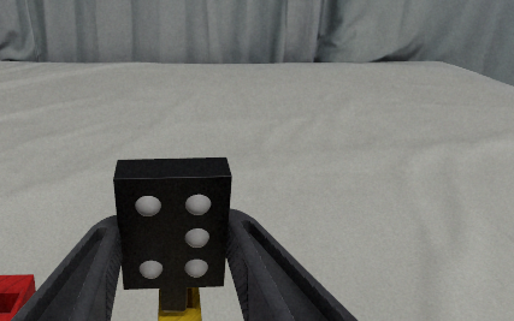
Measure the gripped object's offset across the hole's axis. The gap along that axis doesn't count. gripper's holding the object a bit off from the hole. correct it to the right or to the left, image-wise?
to the right
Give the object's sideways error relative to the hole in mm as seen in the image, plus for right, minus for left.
-1.9 mm
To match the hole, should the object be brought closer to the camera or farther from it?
Farther
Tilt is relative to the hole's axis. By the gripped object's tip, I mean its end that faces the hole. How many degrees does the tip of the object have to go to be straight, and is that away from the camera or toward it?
9°, toward the camera
